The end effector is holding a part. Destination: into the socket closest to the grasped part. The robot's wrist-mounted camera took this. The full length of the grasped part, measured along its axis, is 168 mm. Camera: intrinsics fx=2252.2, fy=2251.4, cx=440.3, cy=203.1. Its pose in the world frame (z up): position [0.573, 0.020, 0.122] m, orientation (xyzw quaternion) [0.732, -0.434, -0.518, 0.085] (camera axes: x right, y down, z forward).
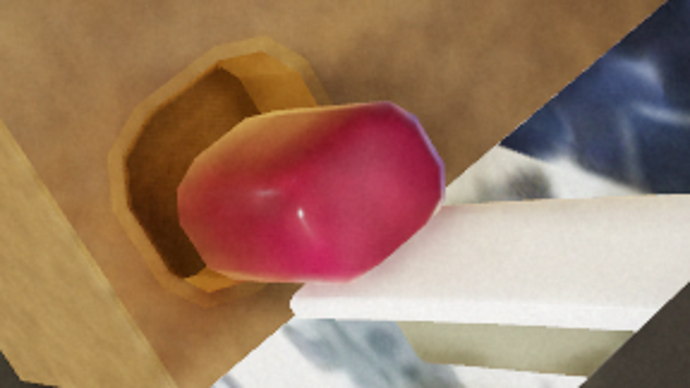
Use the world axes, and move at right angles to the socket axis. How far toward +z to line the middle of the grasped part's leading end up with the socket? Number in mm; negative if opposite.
-0.5
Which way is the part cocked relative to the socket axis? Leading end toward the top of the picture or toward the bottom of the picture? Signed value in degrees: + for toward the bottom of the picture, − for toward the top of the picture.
0
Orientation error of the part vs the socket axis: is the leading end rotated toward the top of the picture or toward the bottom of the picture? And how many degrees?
0 degrees
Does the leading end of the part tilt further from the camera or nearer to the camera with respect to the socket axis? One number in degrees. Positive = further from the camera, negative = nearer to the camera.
-1
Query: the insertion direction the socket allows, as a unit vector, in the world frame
[-0.74, 0.67, 0.00]
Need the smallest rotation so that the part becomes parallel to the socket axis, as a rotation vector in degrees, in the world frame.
[0, 0, 0]
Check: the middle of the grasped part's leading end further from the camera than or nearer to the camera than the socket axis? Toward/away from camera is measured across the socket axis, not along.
Further
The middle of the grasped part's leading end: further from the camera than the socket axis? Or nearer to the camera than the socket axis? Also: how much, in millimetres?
Further, 0.8 mm
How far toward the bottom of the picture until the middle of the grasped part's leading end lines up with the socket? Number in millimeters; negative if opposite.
-2.0
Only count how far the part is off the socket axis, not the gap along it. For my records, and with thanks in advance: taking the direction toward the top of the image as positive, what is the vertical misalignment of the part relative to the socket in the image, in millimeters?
-2.0 mm
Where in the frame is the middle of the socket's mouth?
(235, 170)
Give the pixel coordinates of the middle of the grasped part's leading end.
(246, 194)
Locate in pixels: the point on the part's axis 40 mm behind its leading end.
(535, 194)
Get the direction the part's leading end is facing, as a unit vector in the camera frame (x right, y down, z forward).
[-0.56, 0.00, 0.83]
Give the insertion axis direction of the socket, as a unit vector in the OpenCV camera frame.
[-0.55, 0.00, 0.83]
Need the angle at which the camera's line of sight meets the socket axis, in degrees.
28 degrees
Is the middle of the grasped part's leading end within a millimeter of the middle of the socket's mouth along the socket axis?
Yes
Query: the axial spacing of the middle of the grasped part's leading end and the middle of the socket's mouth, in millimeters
0.5 mm
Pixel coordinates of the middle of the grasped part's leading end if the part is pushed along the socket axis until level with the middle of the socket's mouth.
(243, 194)
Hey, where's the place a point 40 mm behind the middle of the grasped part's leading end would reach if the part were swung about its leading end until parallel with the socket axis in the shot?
(530, 194)
